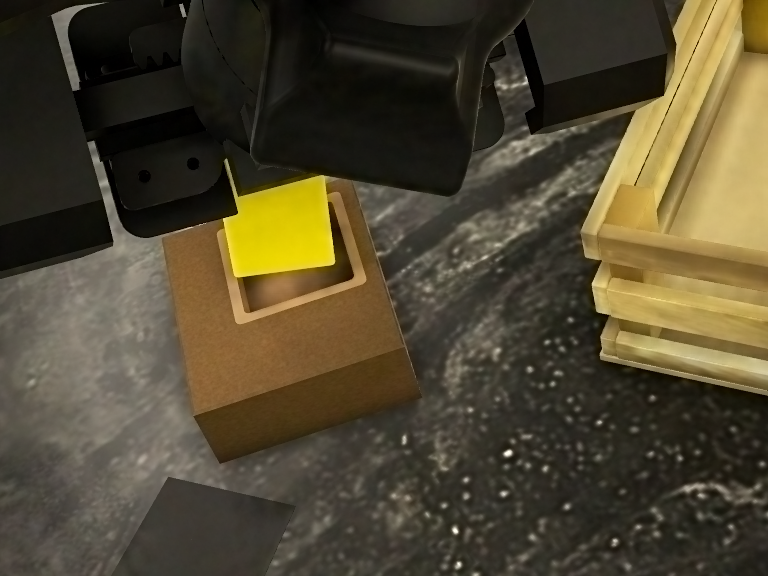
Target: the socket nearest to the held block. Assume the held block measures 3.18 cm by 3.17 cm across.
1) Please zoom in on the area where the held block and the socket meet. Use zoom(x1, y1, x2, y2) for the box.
zoom(130, 140, 400, 410)
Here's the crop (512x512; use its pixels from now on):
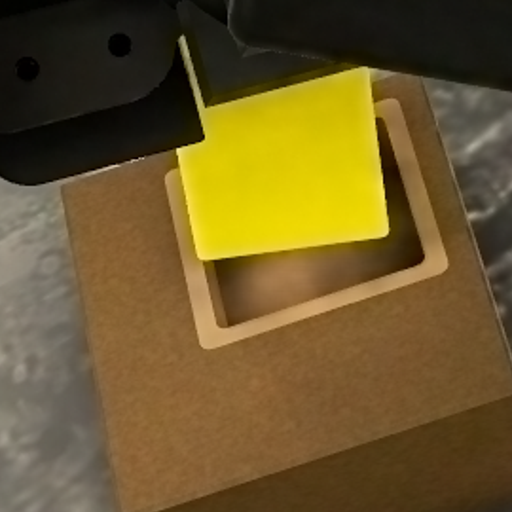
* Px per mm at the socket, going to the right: 5.9
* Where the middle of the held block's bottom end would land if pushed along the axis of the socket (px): [298, 212]
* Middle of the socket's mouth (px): [302, 220]

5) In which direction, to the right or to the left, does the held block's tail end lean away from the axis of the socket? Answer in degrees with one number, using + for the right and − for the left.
10

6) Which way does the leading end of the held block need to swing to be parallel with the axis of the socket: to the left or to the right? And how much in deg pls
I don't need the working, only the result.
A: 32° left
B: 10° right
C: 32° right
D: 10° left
B

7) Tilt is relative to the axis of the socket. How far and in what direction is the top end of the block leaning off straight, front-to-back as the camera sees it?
4° away from the camera

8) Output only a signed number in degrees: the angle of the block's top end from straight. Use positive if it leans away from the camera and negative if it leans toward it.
4

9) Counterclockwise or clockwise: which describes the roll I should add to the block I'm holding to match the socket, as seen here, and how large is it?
Counterclockwise, 6°.
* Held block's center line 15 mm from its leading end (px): [277, 118]

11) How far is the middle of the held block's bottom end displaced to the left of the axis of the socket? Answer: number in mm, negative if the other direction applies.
0

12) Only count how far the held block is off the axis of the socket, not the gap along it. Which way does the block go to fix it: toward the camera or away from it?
Toward the camera, 2 mm.
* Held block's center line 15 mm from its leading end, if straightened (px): [263, 127]
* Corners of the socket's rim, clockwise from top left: [184, 179], [382, 114], [426, 262], [217, 331]

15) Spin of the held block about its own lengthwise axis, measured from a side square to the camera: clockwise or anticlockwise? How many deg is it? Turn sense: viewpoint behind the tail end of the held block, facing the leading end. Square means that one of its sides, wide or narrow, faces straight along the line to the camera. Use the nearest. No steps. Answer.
Clockwise, 2°
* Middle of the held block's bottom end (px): [288, 188]
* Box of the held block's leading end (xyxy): [190, 117, 390, 262]
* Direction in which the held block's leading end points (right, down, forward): [0.07, 0.74, 0.67]
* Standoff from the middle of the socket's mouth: 6 mm
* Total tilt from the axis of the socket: 11°
